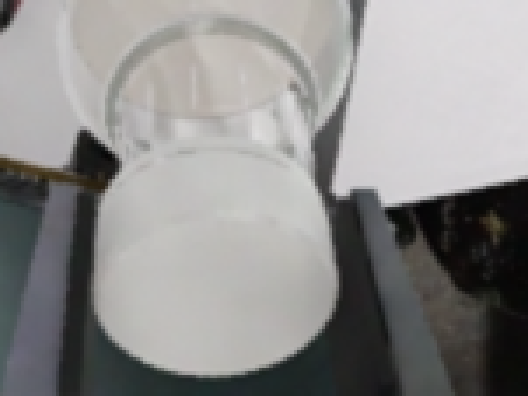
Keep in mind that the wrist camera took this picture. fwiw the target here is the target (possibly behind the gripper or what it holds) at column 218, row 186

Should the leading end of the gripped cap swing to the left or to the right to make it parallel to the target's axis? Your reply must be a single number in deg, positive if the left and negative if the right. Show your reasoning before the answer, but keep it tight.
Leading end at (211, 224)
10 mm back along its center line: (213, 266)
If it were straight, that would be at (214, 264)
The difference has a component of 0.9 px to the left
At about 6.23 px/mm, that's 0.9 / 6.23 = 0.1 mm
Its tail end leans asin(0.1 / 10) = 1° that way, so its leading end points to the right
Answer: 1

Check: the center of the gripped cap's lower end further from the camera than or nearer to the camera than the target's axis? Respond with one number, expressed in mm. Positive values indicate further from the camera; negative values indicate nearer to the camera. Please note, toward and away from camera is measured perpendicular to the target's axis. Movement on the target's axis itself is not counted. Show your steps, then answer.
Leading end at (211, 224), target at (218, 186)
Gap along the axis ≈ 3.2 mm
Pushed straight on, it lands at (210, 212)
Its miss has a component of 24.9 px further from the camera
Scale that way ≈ 4.53 px/mm
Offset = 24.9 / 4.53 = 5.5 mm
Answer: 5.5
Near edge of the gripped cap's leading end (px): (203, 134)
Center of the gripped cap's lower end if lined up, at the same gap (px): (219, 198)
